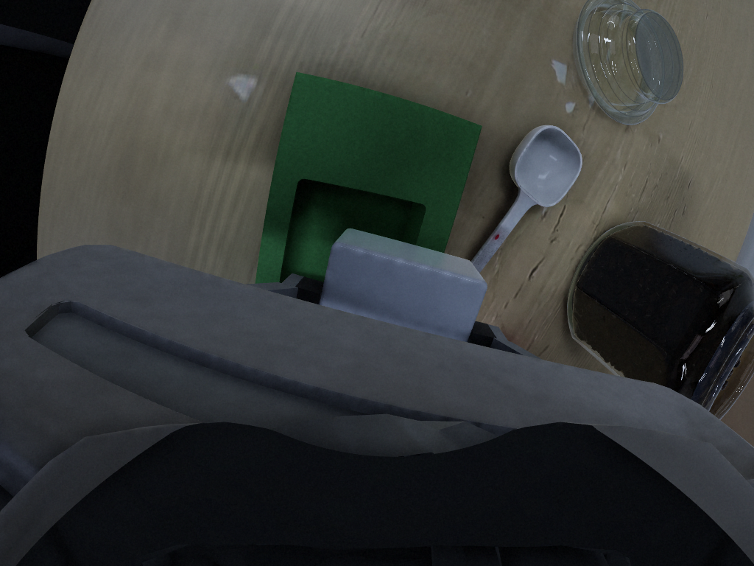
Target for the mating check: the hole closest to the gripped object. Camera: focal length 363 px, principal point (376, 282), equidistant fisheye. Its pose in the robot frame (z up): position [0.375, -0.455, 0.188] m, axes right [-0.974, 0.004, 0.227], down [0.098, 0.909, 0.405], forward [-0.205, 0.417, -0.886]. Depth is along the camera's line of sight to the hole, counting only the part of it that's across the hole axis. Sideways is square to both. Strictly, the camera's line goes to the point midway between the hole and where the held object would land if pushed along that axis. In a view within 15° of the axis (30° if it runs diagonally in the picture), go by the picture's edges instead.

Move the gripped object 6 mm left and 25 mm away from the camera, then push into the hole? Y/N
No. That move goes the wrong way. Tilt the gripped object's back end 12° right and 13° away from the camera, pivoting on its leading end. Shift the gripped object 6 mm left and 25 mm towards the camera. Then guide it straight in.

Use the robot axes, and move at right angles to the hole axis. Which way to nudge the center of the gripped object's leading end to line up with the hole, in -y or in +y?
-y

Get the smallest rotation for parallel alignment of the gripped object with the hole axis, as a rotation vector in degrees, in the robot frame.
[-6, -17, 0]

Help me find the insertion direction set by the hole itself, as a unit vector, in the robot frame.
[0.00, 0.00, -1.00]
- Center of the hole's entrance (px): (350, 254)
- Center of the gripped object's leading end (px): (393, 304)
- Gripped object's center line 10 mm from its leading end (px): (392, 313)
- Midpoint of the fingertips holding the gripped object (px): (391, 317)
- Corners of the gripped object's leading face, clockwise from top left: (345, 226), (473, 261), (434, 370), (319, 342)
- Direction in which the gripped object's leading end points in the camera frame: [0.06, -0.32, 0.95]
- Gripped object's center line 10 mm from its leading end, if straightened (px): (399, 315)
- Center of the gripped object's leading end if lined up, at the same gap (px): (355, 265)
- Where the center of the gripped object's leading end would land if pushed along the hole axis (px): (385, 291)
